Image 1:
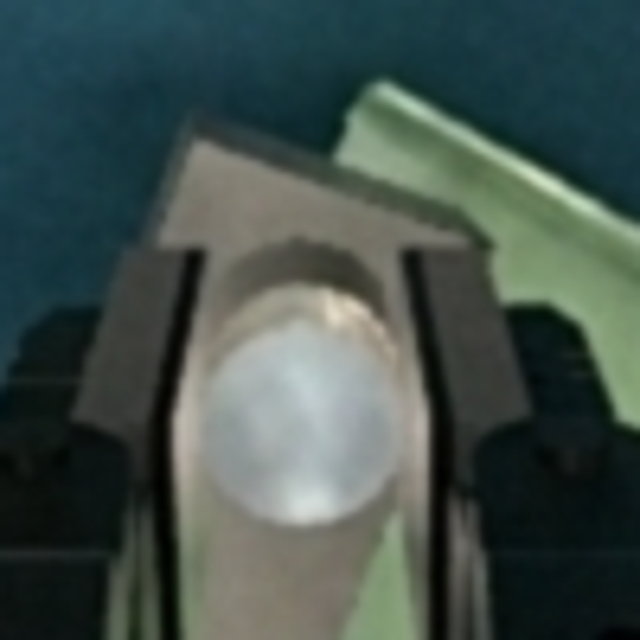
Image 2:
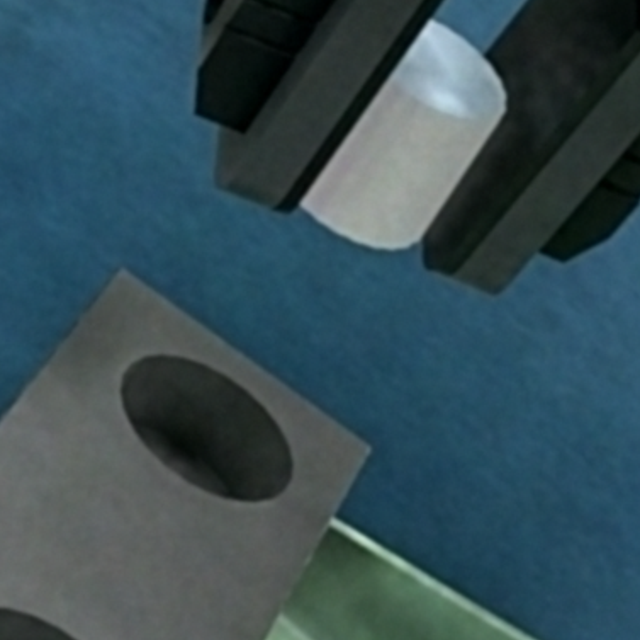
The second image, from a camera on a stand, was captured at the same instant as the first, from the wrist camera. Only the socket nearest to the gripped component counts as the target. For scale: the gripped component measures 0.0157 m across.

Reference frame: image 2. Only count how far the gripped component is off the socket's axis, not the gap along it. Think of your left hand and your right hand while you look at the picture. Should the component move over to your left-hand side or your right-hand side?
It should move over to the right-hand side.

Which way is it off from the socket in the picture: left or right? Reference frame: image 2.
Left

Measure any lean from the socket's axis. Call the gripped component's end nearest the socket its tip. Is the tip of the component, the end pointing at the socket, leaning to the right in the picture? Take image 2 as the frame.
Yes

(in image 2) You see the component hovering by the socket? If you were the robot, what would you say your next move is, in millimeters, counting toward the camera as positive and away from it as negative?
+2.0 mm
